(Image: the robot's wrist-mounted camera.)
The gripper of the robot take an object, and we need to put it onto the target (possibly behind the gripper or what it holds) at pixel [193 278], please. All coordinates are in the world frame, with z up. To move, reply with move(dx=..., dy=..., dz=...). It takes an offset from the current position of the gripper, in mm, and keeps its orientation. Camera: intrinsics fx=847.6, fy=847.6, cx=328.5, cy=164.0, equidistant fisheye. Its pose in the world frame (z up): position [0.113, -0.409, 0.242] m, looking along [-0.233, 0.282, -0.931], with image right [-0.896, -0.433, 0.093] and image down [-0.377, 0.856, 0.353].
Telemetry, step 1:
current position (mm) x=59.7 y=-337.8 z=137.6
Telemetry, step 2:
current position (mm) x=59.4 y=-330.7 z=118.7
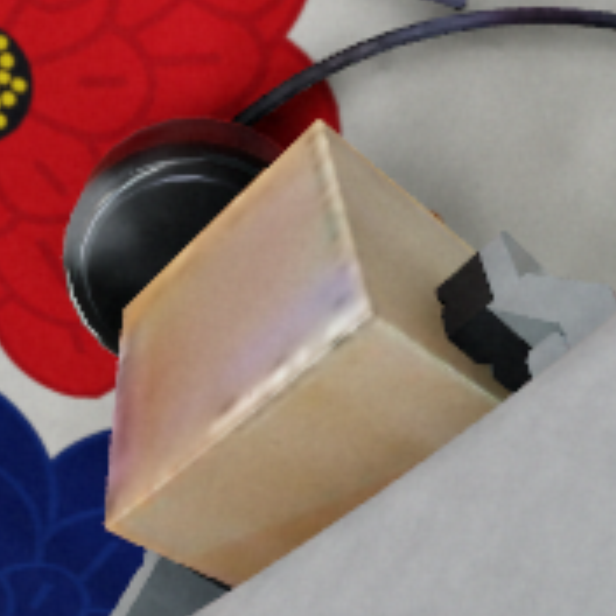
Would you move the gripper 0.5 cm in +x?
move(dx=5.0, dy=0.0, dz=0.0)
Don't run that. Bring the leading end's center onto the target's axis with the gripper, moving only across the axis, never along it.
move(dx=24.2, dy=12.9, dz=0.0)
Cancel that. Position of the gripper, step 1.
x=59.7 y=-337.8 z=137.6
